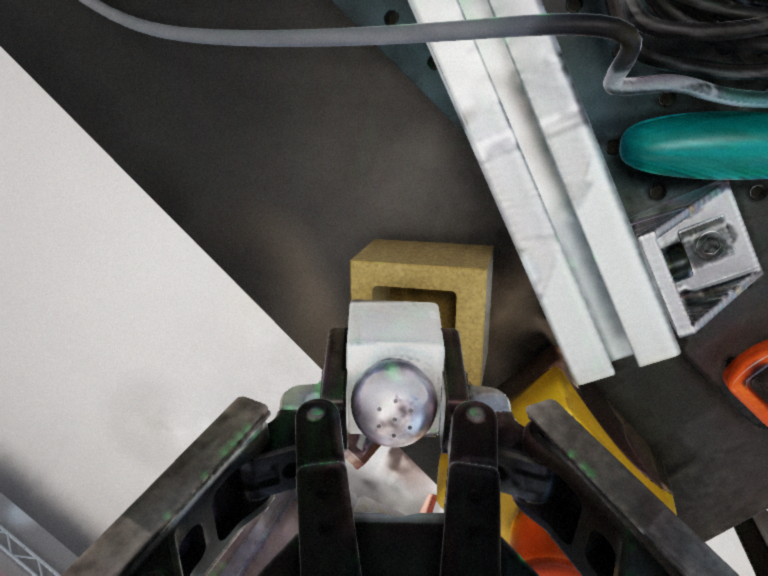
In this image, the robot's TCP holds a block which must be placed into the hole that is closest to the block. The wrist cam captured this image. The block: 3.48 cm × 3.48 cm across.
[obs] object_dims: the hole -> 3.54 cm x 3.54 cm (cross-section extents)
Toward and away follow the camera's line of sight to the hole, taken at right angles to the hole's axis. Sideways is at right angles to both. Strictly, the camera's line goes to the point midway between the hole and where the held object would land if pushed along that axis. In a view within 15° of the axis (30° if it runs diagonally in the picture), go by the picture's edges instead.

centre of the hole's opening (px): [413, 328]
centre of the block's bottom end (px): [392, 342]
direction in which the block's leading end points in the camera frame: [0.01, -0.16, 0.99]
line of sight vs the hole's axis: 24°
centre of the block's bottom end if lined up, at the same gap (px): [405, 342]
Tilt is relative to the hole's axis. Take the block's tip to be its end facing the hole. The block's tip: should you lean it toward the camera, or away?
toward
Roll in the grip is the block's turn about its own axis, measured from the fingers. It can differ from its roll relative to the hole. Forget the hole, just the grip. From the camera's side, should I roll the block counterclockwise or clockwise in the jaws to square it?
counterclockwise
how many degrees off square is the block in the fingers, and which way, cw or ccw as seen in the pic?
2° cw
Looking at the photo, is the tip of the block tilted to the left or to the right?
To the left.
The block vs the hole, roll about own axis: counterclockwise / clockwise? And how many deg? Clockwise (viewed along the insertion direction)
clockwise, 1°
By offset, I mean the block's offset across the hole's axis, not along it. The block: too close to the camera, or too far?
Too far
